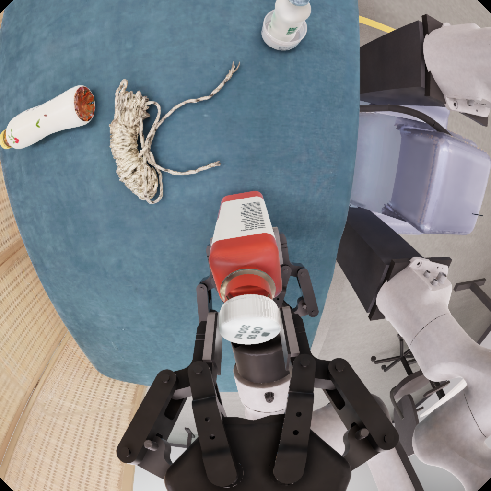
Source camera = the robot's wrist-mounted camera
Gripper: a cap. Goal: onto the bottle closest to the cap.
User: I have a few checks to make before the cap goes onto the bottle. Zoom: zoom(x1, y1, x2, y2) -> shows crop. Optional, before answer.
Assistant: zoom(190, 260, 290, 360)
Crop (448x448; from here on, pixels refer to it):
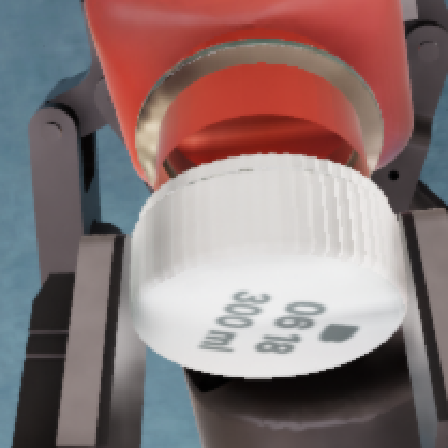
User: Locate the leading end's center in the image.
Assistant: [265, 226]
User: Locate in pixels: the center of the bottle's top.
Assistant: [259, 144]
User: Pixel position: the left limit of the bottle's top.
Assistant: [134, 150]
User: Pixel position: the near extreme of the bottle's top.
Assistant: [254, 43]
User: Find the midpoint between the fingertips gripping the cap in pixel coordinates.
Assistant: [269, 287]
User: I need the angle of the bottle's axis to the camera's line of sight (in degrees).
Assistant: 41°
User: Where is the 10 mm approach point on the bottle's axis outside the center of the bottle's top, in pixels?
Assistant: [261, 184]
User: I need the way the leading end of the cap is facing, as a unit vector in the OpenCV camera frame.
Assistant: [-0.04, -0.66, 0.75]
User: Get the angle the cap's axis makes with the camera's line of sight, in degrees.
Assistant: 58°
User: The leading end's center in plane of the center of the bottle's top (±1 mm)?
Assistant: No
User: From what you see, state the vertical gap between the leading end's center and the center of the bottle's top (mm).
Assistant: 22 mm
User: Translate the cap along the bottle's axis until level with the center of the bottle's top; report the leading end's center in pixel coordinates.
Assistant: [260, 135]
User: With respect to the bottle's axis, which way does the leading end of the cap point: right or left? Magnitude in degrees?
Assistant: 0°
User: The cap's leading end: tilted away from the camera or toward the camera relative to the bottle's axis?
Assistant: Toward
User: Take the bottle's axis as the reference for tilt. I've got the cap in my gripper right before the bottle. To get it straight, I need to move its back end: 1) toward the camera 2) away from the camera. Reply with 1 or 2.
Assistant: 1
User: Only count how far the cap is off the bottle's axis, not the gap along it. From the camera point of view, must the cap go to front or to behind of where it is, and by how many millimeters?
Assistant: To behind, 2 mm
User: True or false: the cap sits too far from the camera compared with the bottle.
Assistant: False
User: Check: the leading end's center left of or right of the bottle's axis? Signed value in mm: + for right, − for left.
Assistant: 0
